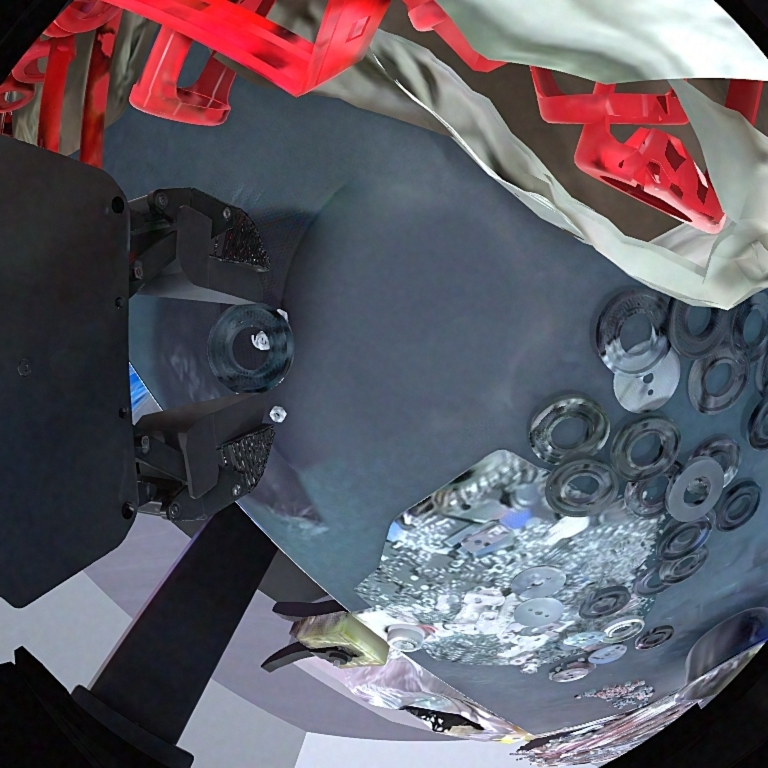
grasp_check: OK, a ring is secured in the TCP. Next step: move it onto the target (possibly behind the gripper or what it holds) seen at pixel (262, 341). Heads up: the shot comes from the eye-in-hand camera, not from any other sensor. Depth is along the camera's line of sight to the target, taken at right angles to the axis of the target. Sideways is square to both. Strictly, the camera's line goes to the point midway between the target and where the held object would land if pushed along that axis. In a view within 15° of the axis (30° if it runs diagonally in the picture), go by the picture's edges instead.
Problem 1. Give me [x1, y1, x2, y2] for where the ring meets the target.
[170, 290, 300, 420]
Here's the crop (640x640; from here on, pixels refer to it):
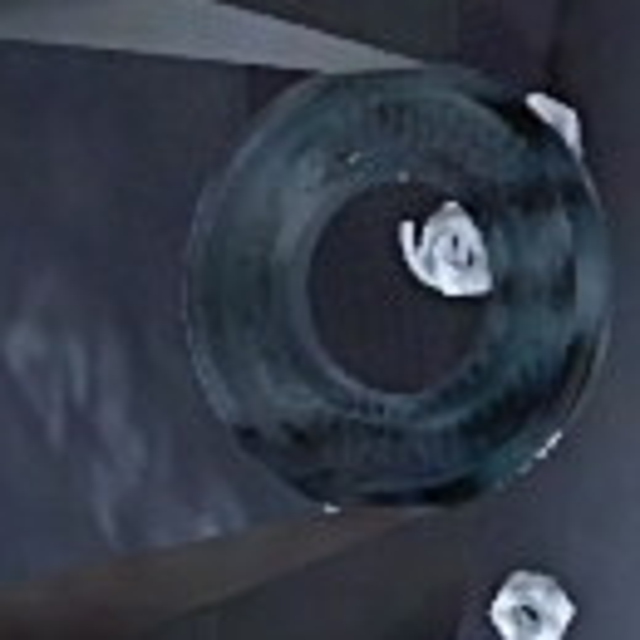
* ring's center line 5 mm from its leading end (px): (386, 286)

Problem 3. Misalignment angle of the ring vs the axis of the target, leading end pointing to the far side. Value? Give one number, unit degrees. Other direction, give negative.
18.9

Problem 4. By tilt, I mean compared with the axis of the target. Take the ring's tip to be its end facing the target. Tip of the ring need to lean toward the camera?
Yes
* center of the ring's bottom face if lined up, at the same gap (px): (406, 287)
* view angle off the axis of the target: 34.7 degrees
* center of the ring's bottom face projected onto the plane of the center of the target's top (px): (451, 254)
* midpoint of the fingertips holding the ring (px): (444, 284)
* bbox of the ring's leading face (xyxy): [209, 65, 615, 508]
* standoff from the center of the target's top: 11 mm

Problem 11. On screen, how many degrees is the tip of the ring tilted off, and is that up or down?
11.9°, down

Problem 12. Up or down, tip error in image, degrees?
Down 11.9°
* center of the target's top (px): (453, 254)
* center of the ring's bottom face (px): (404, 286)
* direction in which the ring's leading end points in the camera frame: [0.02, -0.09, 1.00]
